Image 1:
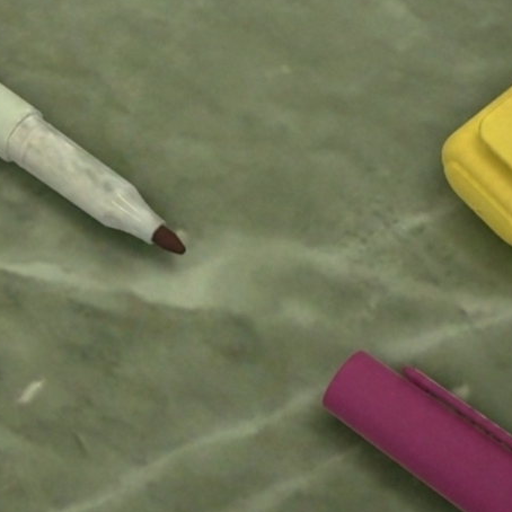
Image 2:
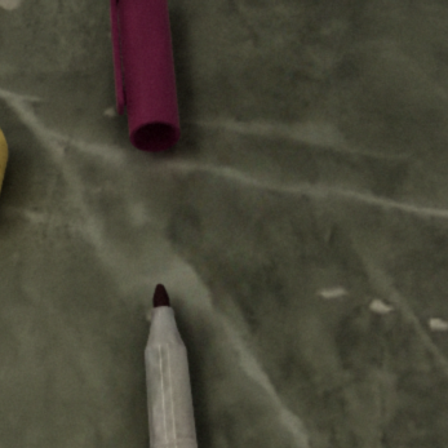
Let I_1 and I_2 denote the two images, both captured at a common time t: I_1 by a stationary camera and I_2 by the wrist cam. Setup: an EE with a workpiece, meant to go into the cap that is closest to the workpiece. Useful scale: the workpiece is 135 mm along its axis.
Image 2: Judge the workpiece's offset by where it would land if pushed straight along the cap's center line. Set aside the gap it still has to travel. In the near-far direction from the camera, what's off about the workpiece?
It's too far from the camera.

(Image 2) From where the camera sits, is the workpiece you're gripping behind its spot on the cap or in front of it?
Behind
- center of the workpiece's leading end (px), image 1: (184, 252)
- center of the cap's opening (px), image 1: (343, 378)
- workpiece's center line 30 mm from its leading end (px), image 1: (45, 152)
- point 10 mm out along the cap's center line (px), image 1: (292, 341)
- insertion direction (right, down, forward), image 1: [0.76, 0.54, -0.36]
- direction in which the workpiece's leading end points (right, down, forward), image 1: [0.76, 0.54, -0.37]
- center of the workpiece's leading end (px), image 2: (159, 284)
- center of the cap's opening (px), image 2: (155, 137)
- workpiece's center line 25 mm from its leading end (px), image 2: (170, 407)
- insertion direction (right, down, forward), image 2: [-0.07, -0.91, 0.40]
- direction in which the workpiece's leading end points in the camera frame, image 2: [-0.07, -0.91, 0.40]
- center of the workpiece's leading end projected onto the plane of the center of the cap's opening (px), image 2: (147, 142)
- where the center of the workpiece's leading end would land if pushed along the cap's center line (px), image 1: (351, 371)

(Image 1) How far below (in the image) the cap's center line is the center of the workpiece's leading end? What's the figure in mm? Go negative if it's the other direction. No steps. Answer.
-1.7

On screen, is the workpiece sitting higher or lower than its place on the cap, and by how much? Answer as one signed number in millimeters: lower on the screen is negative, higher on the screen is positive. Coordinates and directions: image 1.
+1.7 mm
